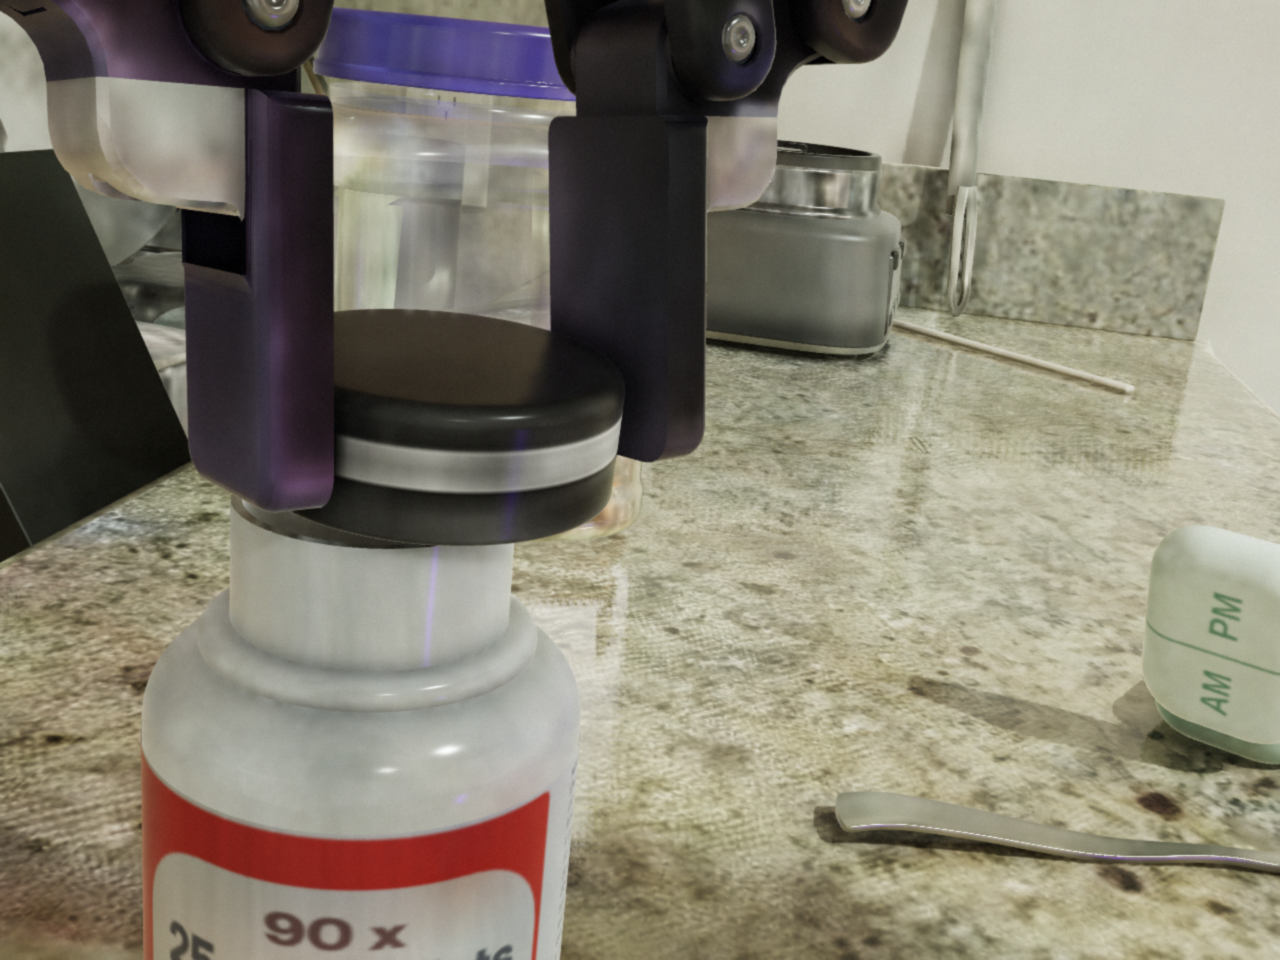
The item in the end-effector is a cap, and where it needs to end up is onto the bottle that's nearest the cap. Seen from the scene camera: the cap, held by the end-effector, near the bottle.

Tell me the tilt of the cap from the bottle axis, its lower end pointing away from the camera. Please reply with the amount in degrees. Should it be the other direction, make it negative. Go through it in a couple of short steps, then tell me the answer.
Lower end at (433, 476)
10 mm back along its center line: (440, 390)
If it were straight, that would be at (437, 389)
The difference has a component of 1.1 px towards the camera
At about 2.25 px/mm, that's 1.1 / 2.25 = 0.5 mm
Its back end leans asin(0.5 / 10) = 3° that way, so its lower end points away from the camera
Answer: 3
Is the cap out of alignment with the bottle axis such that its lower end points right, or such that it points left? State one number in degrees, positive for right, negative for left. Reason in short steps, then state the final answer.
Lower end at (433, 476)
10 mm back along its center line: (440, 390)
If it were straight, that would be at (437, 389)
The difference has a component of 2.4 px right
At about 9.24 px/mm, that's 2.4 / 9.24 = 0.3 mm
Its back end leans asin(0.3 / 10) = 2° that way, so its lower end points left
Answer: -2
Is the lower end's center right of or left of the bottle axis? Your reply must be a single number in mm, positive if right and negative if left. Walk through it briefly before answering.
Lower end at (433, 476), bottle at (376, 498)
Gap along the axis ≈ 3.5 mm
Pushed straight on, it lands at (432, 505)
Its miss has a component of 56.1 px right
Scale that way ≈ 9.01 px/mm
Offset = 56.1 / 9.01 = 6.2 mm
Answer: 6.2
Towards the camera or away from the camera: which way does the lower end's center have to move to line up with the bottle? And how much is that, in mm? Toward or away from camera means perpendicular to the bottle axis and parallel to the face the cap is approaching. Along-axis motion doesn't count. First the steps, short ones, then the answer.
Lower end at (433, 476), bottle at (376, 498)
Gap along the axis ≈ 3.5 mm
Pushed straight on, it lands at (432, 505)
Its miss has a component of 4.8 px towards the camera
Scale that way ≈ 2.87 px/mm
Offset = 4.8 / 2.87 = 1.7 mm
Answer: 1.7 mm away
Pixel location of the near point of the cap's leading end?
(434, 547)
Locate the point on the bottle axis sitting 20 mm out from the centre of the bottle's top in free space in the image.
(382, 324)
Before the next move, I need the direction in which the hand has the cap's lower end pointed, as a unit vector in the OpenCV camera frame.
[-0.12, 0.93, 0.34]
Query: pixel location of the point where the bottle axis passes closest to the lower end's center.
(377, 469)
